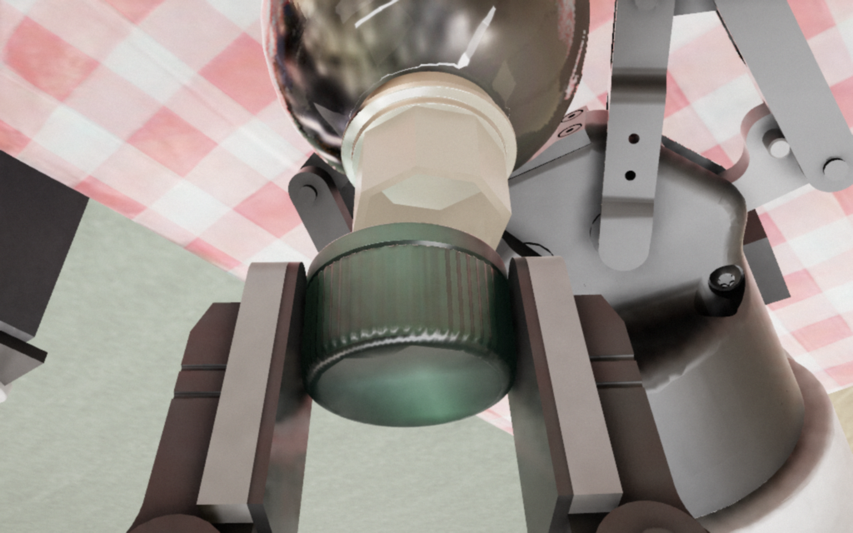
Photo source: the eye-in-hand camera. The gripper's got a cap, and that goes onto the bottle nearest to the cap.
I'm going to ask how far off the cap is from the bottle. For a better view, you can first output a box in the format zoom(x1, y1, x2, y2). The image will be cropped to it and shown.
zoom(260, 80, 630, 450)
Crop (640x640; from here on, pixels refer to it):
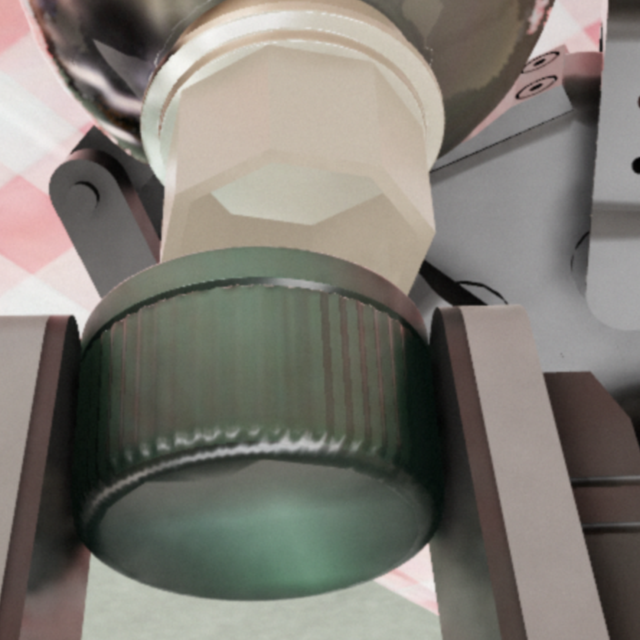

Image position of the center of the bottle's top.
(295, 250)

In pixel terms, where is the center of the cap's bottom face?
(255, 350)

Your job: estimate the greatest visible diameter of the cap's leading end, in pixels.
347 px

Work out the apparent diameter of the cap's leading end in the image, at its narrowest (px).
192 px

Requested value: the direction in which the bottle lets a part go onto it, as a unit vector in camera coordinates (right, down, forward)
[-0.01, -0.77, 0.64]

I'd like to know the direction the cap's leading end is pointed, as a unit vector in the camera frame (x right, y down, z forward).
[-0.03, -0.82, 0.57]

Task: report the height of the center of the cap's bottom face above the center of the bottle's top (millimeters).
8.0 mm

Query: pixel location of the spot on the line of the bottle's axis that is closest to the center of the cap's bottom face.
(296, 320)

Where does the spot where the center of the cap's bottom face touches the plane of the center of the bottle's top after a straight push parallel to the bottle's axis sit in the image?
(255, 281)

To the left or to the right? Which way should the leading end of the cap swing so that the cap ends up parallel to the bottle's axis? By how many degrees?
Right, 1.0°

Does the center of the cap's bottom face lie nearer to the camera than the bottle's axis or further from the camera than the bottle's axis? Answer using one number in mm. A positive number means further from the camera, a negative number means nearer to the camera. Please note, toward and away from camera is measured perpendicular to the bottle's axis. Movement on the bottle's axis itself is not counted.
4.0

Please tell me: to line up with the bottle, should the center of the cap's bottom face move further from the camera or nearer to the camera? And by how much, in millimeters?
Nearer, 4.0 mm

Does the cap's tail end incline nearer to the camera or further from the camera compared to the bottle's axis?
Further
